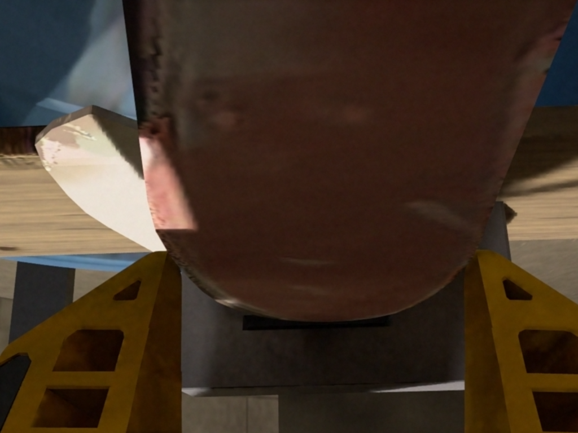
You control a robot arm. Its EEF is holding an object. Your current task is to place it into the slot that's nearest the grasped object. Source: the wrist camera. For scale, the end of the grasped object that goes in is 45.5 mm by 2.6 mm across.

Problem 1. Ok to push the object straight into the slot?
Not yet. Turn the object 2° counterclockwise, as seen from its rear end. Then push it straight in.

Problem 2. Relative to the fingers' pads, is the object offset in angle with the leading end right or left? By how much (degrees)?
Left, 2°

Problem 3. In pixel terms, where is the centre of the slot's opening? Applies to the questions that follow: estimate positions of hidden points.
(317, 320)

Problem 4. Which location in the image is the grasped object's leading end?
(316, 317)

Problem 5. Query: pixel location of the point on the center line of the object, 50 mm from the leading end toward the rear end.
(319, 287)

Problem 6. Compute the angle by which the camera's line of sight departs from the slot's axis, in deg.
10°

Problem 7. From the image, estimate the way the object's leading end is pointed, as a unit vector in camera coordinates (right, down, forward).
[0.02, 0.29, 0.96]

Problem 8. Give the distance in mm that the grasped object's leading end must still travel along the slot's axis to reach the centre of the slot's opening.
Unclear from nearly end-on: roughly 0 to 9 mm. A look from the side would help.

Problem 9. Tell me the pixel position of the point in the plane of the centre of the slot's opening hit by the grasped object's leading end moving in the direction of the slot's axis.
(316, 318)

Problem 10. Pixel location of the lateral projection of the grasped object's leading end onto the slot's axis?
(318, 319)

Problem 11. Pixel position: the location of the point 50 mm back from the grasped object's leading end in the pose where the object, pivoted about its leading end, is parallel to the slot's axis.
(321, 280)
